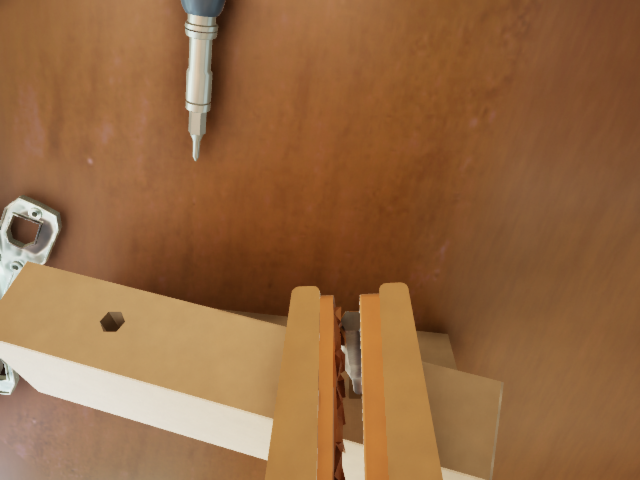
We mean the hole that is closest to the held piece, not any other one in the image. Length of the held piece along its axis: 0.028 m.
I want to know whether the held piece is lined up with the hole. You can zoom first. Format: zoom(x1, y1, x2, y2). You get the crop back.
zoom(280, 290, 450, 460)
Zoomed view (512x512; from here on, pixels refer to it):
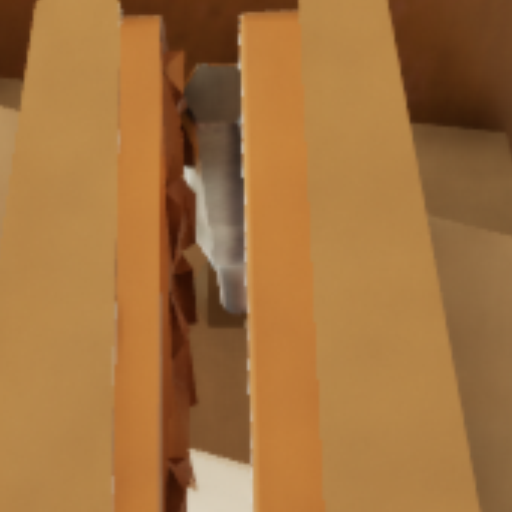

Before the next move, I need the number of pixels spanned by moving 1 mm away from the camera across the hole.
14.0

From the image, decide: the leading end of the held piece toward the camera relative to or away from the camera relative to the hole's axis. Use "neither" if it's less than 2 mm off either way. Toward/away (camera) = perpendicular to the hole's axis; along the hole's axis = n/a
toward

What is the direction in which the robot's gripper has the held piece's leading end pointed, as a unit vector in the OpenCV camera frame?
[0.09, 0.59, 0.80]

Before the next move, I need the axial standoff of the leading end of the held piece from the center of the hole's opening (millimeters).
6

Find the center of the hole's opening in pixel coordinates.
(229, 292)

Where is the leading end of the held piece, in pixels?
(238, 300)

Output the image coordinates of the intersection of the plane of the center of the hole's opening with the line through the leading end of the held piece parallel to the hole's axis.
(236, 333)

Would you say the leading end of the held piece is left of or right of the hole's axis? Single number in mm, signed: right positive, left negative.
+1

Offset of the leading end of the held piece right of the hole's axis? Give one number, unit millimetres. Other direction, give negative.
+1

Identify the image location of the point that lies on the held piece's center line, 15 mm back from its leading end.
(228, 201)

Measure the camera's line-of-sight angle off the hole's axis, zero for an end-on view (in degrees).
22

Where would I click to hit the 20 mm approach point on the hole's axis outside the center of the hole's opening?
(236, 163)
